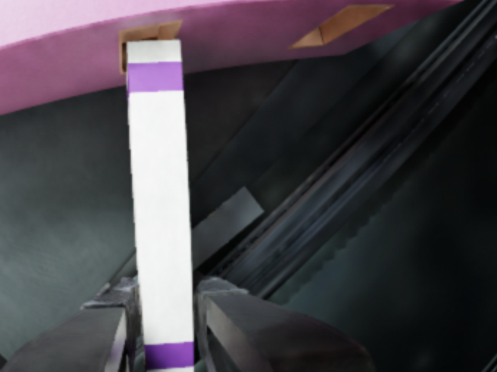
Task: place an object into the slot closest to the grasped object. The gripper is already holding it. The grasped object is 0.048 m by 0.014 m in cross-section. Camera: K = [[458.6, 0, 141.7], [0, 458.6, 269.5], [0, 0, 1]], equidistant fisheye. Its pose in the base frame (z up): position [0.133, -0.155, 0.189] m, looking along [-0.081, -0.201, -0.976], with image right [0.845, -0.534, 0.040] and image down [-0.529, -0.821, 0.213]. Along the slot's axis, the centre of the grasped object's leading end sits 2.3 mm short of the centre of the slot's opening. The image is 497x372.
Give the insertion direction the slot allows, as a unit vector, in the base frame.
[0.35, 0.94, 0.00]
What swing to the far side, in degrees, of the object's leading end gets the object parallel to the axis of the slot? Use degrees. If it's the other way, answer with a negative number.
0
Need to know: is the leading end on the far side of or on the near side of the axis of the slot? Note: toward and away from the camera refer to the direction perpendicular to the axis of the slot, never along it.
far side
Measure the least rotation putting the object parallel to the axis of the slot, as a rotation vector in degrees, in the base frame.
[-1, 0, 9]
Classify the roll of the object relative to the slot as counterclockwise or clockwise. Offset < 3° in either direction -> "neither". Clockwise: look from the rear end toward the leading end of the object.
neither
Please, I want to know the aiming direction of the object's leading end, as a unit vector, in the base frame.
[0.49, 0.87, 0.02]
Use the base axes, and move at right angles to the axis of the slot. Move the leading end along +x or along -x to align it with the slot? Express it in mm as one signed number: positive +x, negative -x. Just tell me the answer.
-0.5
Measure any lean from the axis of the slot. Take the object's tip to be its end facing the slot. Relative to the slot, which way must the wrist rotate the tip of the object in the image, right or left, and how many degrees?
Left, 9 degrees
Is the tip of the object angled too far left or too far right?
Too far right
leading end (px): [148, 60]
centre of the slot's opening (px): [146, 51]
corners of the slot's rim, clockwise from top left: [121, 32], [179, 22], [163, 64], [122, 72]
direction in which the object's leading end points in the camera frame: [-0.06, -0.97, -0.23]
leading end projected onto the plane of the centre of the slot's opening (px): [147, 53]
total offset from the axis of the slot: 2.8 mm
